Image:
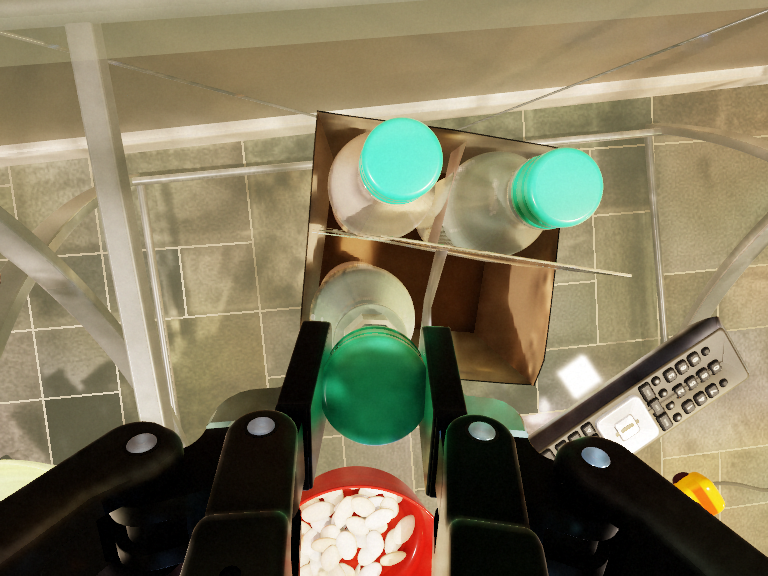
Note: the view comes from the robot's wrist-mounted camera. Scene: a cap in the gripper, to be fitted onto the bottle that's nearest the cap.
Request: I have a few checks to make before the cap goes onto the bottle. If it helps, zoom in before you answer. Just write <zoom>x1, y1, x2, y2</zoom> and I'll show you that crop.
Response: <zoom>270, 260, 440, 430</zoom>
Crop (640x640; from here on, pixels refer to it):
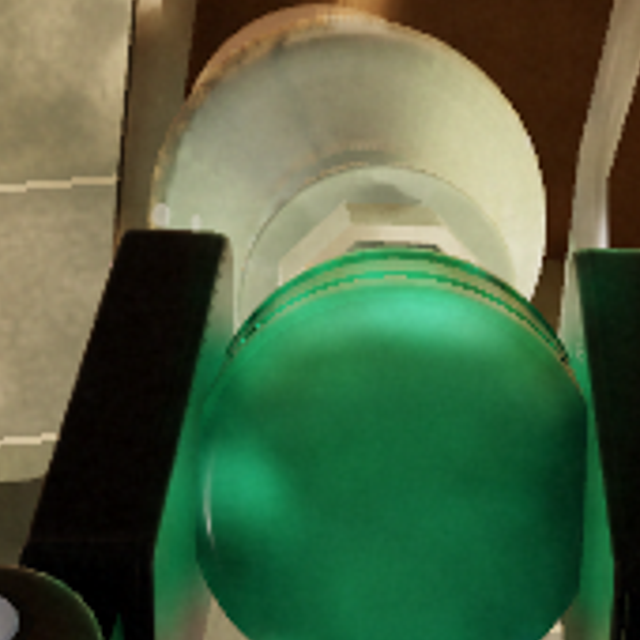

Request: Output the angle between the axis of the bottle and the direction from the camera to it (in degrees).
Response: 13 degrees

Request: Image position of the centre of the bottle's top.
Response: (391, 337)

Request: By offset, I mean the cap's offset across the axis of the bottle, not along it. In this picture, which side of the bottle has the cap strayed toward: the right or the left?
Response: It has strayed toward the left.

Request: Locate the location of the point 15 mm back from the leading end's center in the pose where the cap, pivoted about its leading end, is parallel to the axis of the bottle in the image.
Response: (415, 495)

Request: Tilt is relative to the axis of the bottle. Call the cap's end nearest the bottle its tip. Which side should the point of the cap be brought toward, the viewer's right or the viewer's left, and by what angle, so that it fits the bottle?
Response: The viewer's left, 5°

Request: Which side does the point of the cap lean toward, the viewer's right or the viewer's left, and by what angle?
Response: The viewer's right, 5°

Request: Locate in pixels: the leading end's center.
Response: (396, 430)

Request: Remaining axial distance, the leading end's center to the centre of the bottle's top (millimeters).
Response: Can't tell exactly from nearly end-on: probably 21 to 37 mm. A look from the side would settle it.

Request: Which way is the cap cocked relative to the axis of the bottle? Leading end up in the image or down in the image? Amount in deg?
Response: down, 1 degree

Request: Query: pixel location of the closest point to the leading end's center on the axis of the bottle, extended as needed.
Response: (426, 434)

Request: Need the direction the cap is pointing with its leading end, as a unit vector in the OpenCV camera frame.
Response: [-0.02, -0.08, 1.00]

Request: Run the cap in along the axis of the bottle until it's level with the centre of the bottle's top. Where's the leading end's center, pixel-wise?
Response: (367, 334)

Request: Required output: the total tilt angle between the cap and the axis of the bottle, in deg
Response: 5 degrees
